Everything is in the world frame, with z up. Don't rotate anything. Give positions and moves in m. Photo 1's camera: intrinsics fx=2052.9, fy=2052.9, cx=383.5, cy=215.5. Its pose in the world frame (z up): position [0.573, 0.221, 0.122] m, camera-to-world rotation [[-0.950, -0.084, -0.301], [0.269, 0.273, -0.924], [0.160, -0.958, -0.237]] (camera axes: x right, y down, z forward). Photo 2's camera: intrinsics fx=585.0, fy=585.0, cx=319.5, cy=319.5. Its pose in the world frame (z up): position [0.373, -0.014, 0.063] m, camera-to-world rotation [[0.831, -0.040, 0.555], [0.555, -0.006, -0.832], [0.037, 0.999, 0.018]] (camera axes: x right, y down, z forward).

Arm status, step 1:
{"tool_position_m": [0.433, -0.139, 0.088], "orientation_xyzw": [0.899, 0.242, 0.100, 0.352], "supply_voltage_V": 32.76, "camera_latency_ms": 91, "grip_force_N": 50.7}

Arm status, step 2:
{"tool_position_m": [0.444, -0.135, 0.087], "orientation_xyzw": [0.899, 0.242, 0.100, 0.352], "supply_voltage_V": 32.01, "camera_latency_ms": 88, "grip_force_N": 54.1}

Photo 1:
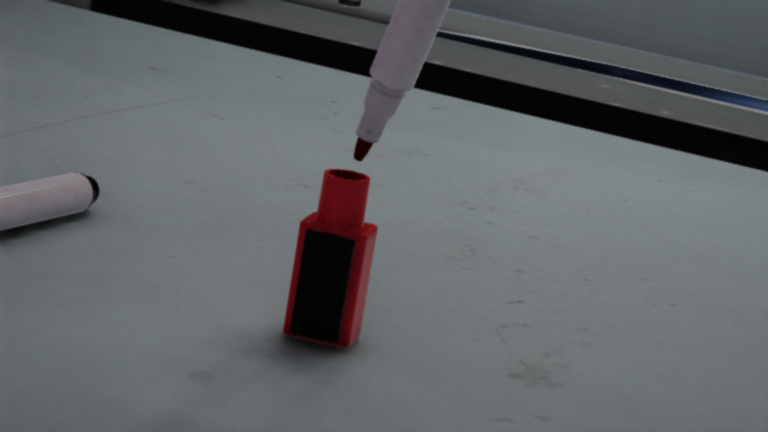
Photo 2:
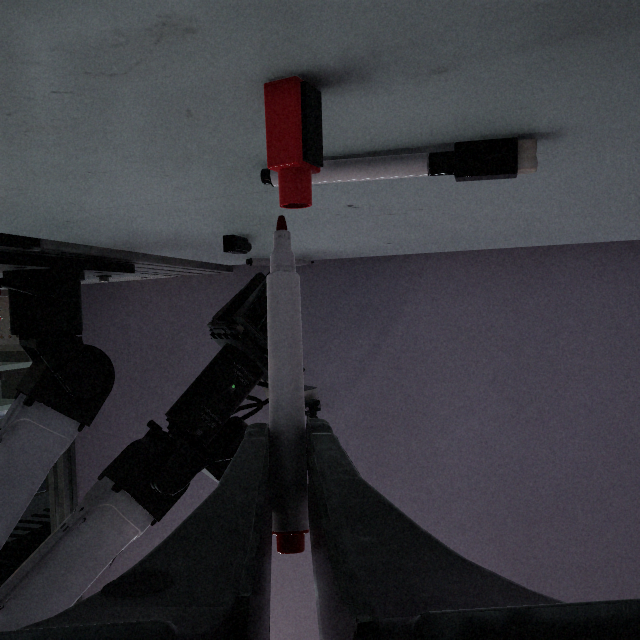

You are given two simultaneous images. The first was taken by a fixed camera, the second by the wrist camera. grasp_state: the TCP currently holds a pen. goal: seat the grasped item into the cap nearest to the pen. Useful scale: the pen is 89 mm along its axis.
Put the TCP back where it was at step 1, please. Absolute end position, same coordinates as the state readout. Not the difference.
[0.433, -0.139, 0.088]
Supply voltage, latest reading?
32.01 V
